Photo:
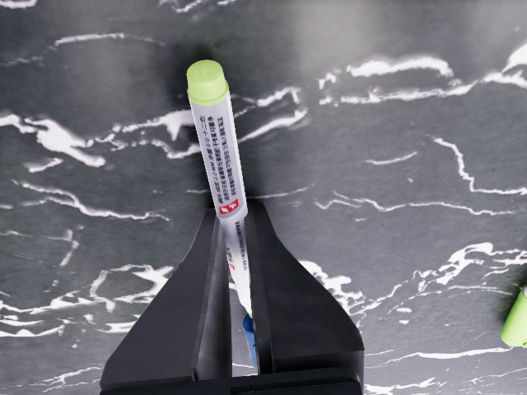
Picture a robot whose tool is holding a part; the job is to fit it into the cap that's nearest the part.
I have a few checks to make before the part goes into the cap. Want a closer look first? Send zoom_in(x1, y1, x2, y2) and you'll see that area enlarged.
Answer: zoom_in(200, 270, 300, 370)
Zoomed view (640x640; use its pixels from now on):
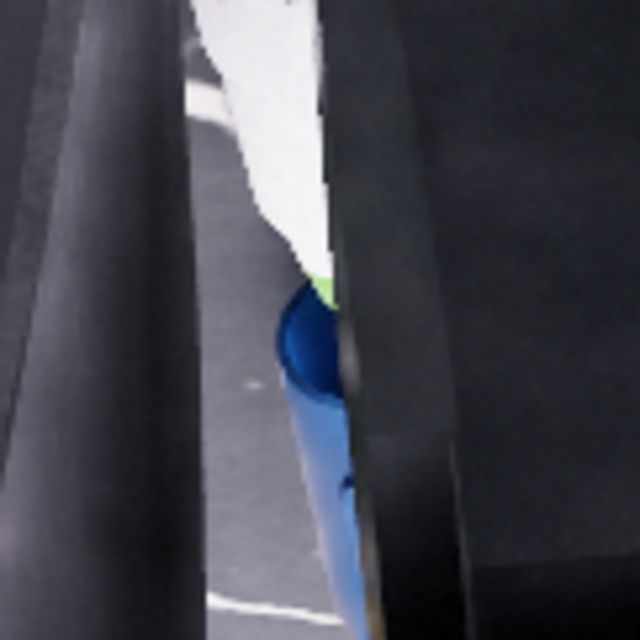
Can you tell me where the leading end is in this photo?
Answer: (339, 302)
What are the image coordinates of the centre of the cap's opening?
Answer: (356, 334)
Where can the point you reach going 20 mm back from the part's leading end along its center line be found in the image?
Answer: (311, 159)
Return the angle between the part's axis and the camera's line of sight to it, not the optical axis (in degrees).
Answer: 27
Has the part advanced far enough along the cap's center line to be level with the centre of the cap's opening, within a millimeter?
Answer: Yes
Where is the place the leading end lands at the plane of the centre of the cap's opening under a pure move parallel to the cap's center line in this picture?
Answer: (340, 303)
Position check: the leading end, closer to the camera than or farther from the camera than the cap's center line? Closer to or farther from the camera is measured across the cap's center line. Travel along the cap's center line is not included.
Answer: Farther
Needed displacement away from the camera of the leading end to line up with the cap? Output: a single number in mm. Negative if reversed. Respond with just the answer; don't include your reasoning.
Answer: -3
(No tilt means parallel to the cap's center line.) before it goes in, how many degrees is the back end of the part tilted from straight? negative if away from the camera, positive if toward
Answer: +2°
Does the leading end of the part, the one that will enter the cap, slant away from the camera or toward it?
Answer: away
